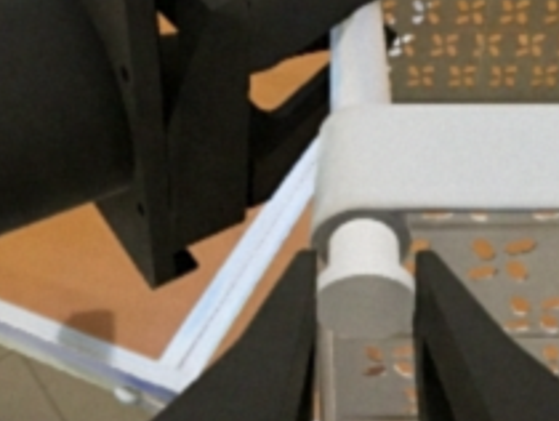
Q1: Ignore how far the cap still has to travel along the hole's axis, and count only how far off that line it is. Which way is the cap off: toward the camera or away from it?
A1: Toward the camera, 2.2 mm.
